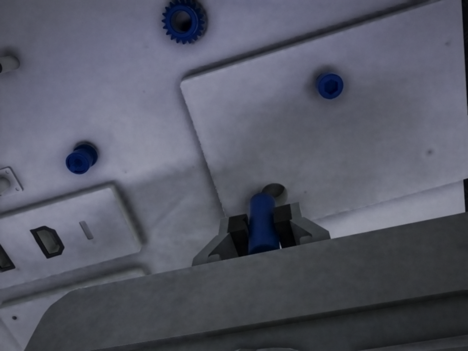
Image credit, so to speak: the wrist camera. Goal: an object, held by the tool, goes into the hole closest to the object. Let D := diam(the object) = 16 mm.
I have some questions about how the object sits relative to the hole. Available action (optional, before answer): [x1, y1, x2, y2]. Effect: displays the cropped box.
[210, 140, 320, 250]
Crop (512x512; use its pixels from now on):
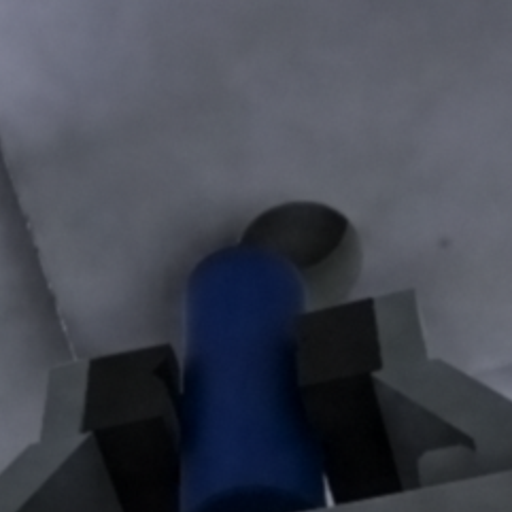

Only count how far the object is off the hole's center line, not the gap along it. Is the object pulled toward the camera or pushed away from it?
pushed

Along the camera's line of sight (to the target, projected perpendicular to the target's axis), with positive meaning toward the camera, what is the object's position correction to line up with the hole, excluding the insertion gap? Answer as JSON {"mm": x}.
{"mm": 0.9}

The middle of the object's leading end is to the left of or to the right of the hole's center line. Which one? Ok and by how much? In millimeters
7.9 mm left

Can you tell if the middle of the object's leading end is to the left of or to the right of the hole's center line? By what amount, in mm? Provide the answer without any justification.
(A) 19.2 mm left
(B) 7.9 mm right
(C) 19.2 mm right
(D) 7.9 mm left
D

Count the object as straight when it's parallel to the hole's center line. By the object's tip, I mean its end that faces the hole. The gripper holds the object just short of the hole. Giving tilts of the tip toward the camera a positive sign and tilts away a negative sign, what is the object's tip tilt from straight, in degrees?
+5°

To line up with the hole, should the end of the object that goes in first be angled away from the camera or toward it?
away

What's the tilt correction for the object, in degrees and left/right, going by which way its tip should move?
5° left

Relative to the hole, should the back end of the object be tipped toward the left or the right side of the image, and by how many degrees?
Toward the right side, 5 degrees

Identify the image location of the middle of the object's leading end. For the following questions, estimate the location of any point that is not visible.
(245, 295)

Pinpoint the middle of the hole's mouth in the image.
(298, 260)

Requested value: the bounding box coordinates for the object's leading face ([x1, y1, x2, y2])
[183, 242, 306, 346]

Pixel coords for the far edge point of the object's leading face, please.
(257, 345)

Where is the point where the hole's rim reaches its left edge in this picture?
(236, 273)

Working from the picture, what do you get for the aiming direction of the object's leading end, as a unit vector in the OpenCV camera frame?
[0.05, -0.48, 0.87]

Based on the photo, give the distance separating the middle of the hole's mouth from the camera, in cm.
23.5 cm

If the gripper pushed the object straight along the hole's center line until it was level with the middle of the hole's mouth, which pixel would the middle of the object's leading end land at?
(242, 278)

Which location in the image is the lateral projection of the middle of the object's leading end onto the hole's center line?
(303, 276)
